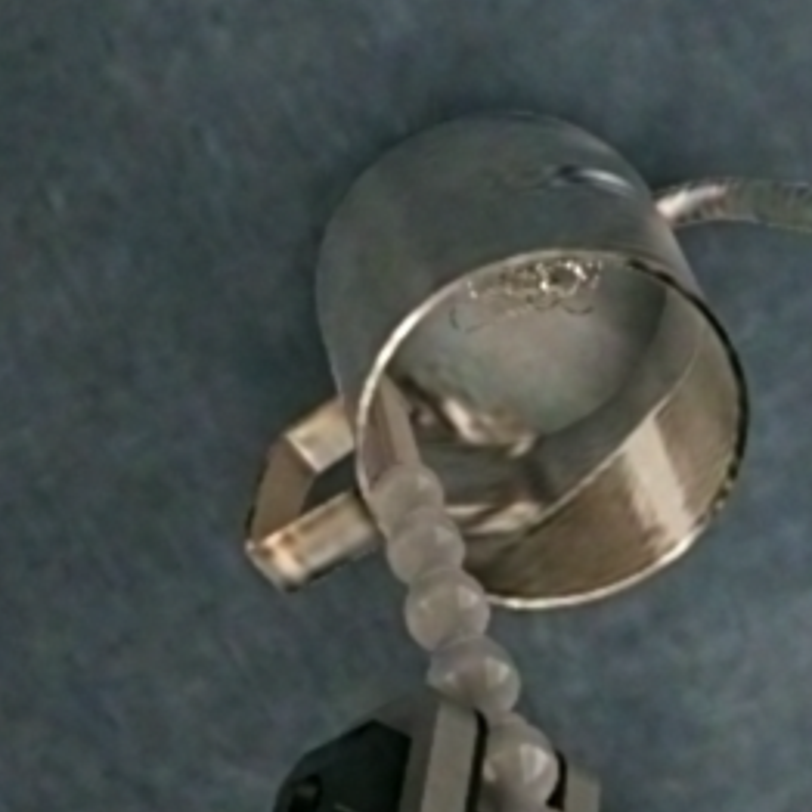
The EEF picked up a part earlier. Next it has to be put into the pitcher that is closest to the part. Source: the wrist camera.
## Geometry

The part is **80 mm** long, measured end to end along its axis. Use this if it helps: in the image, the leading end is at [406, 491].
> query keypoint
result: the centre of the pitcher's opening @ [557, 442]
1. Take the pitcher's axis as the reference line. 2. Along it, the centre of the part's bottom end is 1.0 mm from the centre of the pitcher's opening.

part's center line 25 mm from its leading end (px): [435, 573]

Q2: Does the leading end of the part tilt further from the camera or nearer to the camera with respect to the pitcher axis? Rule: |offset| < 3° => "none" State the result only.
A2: none
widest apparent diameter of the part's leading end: 69 px
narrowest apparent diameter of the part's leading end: 61 px
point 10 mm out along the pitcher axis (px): [568, 472]
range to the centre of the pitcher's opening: 17.4 cm
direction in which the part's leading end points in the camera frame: [-0.25, -0.49, 0.83]
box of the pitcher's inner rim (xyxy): [364, 259, 740, 600]
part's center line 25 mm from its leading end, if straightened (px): [417, 581]
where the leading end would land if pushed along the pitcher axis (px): [405, 488]
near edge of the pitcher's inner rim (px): [520, 262]

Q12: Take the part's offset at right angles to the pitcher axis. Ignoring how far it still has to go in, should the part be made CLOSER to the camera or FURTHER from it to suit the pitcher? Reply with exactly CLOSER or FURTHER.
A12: CLOSER

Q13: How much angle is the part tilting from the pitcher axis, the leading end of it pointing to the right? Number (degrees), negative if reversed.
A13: -6

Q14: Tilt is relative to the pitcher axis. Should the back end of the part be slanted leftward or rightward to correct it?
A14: It should be slanted leftward.
